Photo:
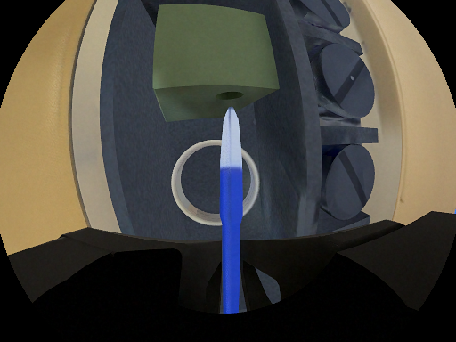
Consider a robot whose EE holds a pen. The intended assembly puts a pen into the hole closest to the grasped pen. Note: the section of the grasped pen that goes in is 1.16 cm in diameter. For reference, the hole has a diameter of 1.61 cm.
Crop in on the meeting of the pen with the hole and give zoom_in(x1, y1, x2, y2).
zoom_in(170, 70, 280, 180)
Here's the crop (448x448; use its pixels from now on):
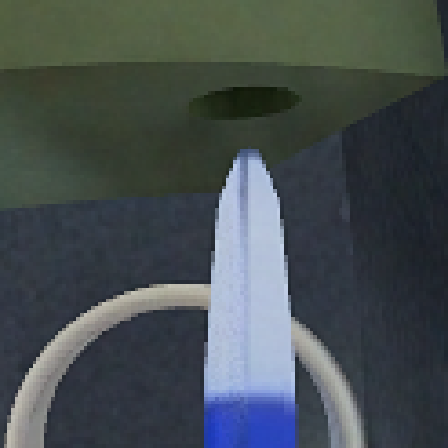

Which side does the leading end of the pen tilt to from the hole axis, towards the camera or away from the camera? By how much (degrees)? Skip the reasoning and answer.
17° away

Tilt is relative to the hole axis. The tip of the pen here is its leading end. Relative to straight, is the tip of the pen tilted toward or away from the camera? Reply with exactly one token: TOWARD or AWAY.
AWAY

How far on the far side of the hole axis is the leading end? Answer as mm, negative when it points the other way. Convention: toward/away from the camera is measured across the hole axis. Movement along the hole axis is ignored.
2.6

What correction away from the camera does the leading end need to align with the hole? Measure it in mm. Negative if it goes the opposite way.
-2.6

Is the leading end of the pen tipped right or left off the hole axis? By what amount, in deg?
4° right

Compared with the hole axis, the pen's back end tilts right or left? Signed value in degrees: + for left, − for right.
4

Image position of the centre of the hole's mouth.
(243, 104)

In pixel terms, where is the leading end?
(248, 153)

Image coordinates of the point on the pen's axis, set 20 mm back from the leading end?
(249, 287)

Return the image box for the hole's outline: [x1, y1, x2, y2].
[185, 86, 301, 119]

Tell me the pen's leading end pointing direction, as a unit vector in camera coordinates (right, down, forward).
[0.00, -0.99, 0.11]

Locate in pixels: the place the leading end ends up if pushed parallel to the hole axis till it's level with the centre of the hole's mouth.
(244, 108)
